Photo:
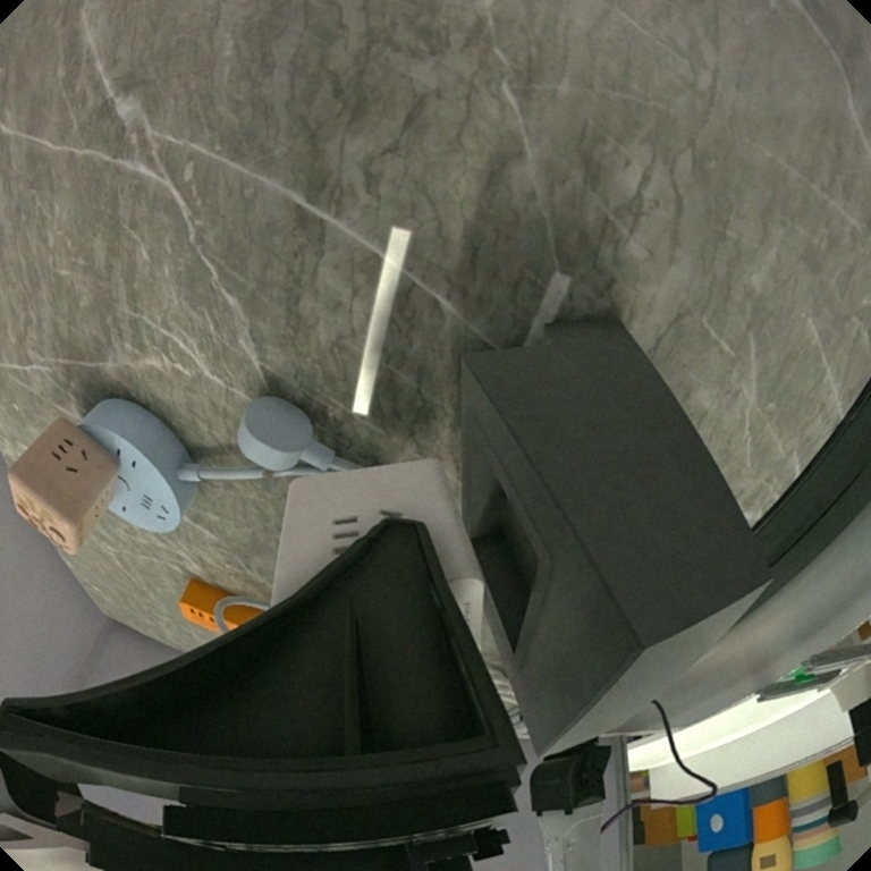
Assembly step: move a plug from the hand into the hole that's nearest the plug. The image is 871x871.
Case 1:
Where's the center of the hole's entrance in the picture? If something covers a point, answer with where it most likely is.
(495, 547)
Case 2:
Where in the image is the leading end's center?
(462, 565)
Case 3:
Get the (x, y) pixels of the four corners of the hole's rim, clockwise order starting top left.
(472, 429), (539, 560), (513, 655), (470, 539)
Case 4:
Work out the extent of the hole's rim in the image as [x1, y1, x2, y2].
[470, 429, 539, 655]
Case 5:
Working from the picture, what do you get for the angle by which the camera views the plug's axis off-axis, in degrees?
82
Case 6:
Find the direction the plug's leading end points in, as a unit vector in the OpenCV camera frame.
[0.98, -0.14, 0.12]
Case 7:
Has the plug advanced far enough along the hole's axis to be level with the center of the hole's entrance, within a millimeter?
No
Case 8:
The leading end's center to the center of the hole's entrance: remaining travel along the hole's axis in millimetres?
11.8 mm
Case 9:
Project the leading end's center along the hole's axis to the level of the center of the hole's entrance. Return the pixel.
(493, 558)
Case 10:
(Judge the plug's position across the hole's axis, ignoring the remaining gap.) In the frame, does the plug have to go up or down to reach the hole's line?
It has to go up in the frame.
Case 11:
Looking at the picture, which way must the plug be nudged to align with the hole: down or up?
Up
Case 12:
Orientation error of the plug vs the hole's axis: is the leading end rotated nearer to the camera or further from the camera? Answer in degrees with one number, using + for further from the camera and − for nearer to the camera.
-1
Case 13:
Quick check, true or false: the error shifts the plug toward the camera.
False
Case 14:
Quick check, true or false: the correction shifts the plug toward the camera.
True
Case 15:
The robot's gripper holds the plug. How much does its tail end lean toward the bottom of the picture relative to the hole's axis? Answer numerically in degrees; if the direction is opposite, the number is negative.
-2
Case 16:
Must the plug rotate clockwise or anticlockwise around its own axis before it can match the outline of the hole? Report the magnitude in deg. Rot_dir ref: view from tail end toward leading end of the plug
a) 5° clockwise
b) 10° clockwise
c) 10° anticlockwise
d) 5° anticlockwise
a
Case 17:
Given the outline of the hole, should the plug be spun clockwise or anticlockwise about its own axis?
Clockwise
